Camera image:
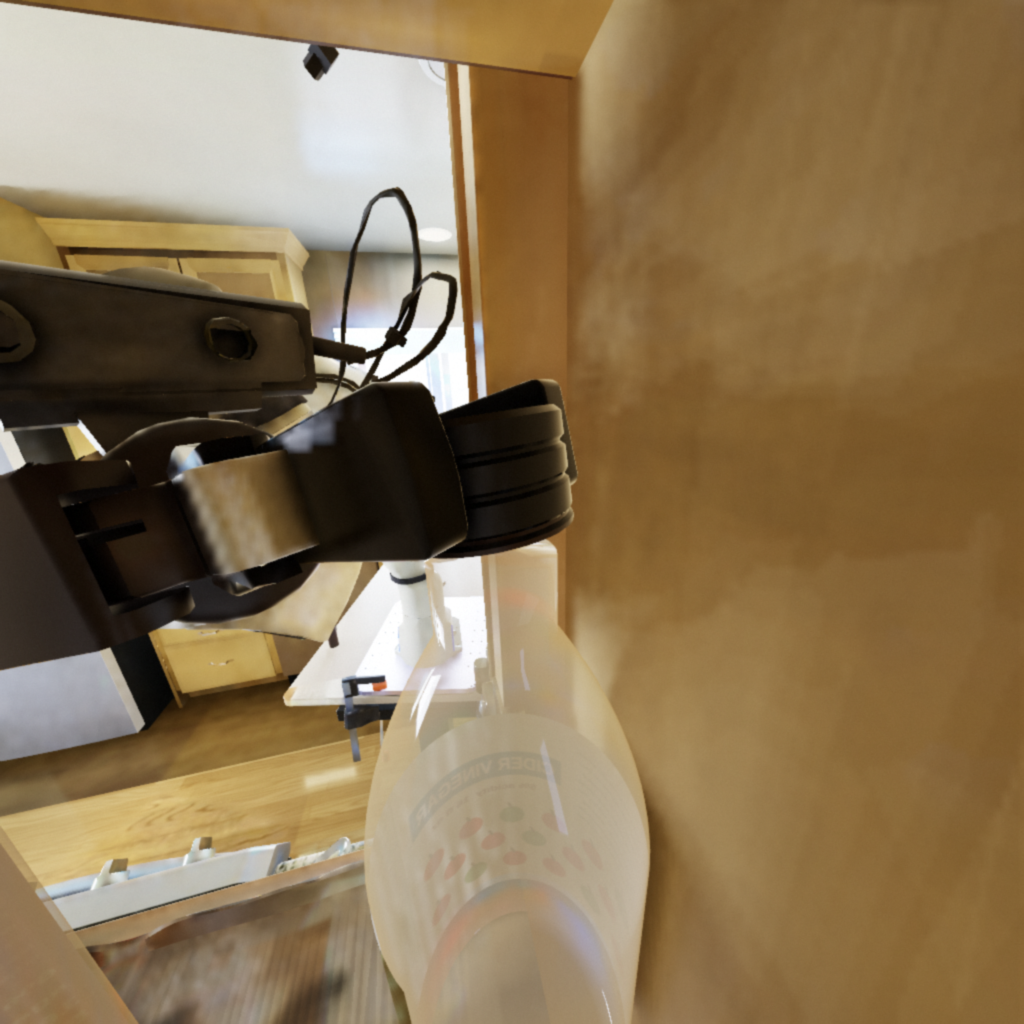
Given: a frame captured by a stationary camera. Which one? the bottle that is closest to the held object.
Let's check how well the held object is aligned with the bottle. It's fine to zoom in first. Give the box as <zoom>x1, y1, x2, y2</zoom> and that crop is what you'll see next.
<zoom>370, 320, 640, 590</zoom>
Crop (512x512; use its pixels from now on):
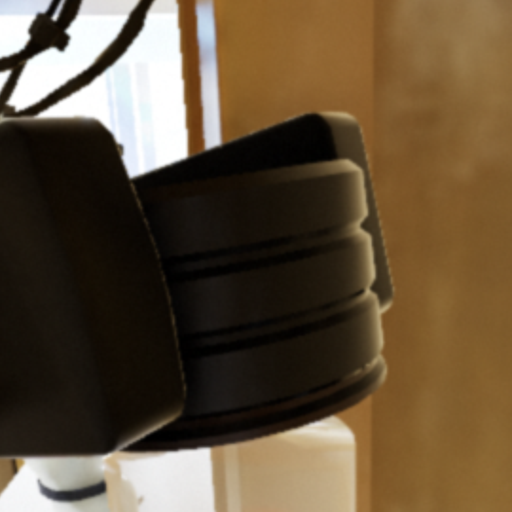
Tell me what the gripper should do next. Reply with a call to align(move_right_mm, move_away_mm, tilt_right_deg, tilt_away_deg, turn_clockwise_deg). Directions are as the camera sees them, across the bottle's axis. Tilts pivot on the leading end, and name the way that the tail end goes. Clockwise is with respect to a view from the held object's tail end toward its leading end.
align(0.1, 3.3, 6, -5, 0)
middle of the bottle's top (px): (229, 443)
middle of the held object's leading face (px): (225, 392)
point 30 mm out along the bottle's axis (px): (209, 128)
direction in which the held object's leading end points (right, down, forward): [0.15, 0.96, 0.24]
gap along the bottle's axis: 7 mm
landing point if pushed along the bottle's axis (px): (230, 457)
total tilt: 8°
